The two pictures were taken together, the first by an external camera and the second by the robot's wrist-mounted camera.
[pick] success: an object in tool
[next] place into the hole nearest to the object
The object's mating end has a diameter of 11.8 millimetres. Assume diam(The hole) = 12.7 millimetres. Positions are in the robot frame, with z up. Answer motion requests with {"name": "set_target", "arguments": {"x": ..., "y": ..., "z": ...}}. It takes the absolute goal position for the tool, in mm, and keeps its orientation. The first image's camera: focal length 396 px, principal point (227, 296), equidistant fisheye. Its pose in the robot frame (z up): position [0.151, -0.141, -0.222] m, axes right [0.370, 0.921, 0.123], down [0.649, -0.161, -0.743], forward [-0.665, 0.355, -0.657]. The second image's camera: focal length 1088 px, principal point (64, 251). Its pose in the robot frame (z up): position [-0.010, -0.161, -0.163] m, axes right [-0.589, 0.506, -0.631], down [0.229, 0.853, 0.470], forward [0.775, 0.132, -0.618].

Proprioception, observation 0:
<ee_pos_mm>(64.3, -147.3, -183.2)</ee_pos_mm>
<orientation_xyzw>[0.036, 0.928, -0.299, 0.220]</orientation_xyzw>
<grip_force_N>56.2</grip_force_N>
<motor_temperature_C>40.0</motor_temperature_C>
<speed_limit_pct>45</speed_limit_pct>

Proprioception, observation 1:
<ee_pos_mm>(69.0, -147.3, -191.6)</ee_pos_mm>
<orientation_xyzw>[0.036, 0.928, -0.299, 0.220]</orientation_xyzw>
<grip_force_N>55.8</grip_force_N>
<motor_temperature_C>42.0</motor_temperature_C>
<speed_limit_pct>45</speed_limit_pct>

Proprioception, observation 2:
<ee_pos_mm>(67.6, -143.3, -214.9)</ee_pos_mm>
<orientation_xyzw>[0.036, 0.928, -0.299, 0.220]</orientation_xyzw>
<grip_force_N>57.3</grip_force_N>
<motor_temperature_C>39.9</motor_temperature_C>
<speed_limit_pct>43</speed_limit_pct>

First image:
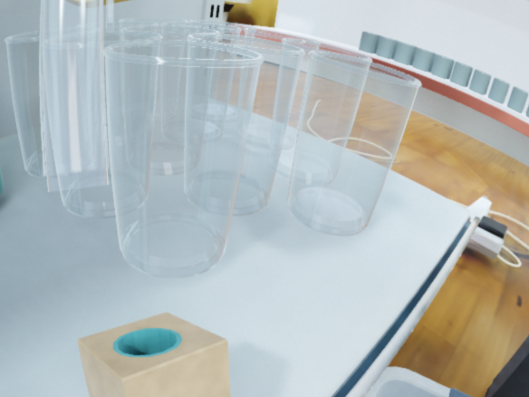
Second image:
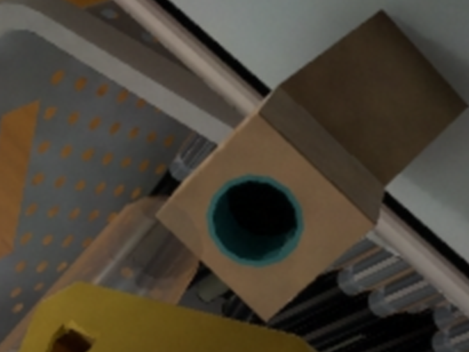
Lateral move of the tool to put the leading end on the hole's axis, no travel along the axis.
{"name": "set_target", "arguments": {"x": 66.1, "y": -133.5, "z": -215.6}}
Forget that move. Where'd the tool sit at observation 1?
(69.0, -147.3, -191.6)
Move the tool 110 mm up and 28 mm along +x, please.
{"name": "set_target", "arguments": {"x": 95.6, "y": -143.3, "z": -104.9}}
